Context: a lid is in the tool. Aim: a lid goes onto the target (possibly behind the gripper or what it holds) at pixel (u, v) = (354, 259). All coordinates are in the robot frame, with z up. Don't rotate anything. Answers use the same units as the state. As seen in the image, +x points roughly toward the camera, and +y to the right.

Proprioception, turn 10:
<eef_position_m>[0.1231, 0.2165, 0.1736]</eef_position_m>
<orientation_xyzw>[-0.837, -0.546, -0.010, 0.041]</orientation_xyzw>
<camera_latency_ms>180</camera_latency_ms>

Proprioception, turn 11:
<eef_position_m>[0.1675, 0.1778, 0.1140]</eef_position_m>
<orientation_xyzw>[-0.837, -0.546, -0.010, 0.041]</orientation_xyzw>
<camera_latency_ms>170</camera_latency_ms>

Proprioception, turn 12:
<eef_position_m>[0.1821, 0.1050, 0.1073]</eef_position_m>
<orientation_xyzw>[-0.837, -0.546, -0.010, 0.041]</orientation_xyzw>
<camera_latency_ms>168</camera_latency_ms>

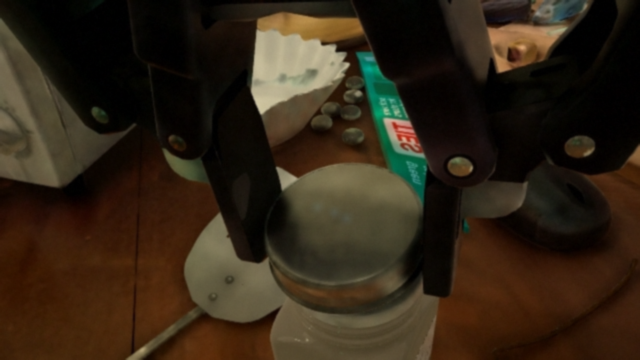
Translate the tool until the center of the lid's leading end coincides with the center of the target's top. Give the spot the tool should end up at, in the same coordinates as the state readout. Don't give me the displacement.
[0.1828, 0.1068, 0.1014]
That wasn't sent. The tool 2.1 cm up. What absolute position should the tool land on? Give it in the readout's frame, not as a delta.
[0.1821, 0.1050, 0.1283]
